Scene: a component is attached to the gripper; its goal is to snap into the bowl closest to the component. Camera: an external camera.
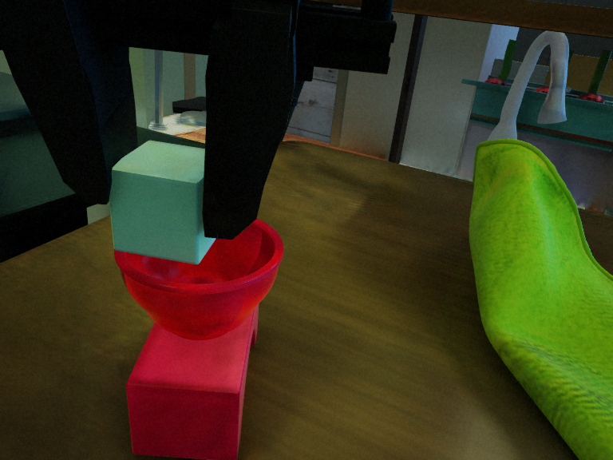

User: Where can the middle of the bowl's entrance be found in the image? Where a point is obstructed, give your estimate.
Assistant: (201, 241)
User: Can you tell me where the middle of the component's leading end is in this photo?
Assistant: (173, 237)
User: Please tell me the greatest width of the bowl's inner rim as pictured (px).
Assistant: 152 px
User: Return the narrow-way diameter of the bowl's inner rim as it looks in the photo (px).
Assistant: 73 px
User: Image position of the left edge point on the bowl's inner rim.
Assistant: (123, 243)
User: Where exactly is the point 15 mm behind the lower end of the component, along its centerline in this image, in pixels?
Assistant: (172, 188)
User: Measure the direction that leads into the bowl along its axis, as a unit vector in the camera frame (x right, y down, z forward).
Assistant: [-0.10, 0.89, 0.45]
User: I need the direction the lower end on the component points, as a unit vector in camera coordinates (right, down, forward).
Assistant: [-0.11, 0.88, 0.47]
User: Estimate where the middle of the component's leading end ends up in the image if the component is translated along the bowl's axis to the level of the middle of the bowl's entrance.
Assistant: (173, 245)
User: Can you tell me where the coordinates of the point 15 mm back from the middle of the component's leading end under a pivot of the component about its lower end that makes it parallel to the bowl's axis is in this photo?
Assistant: (171, 187)
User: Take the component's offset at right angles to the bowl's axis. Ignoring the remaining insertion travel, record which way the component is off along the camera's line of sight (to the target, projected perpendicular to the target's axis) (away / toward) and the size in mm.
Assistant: Toward, 1.8 mm
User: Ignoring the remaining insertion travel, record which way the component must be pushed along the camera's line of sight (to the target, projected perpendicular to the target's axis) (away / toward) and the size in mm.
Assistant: Away, 1.8 mm
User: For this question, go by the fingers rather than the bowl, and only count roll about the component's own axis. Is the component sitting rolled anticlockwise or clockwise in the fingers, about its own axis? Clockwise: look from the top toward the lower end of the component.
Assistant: Clockwise
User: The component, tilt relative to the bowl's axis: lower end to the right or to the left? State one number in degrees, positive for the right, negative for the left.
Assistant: 0
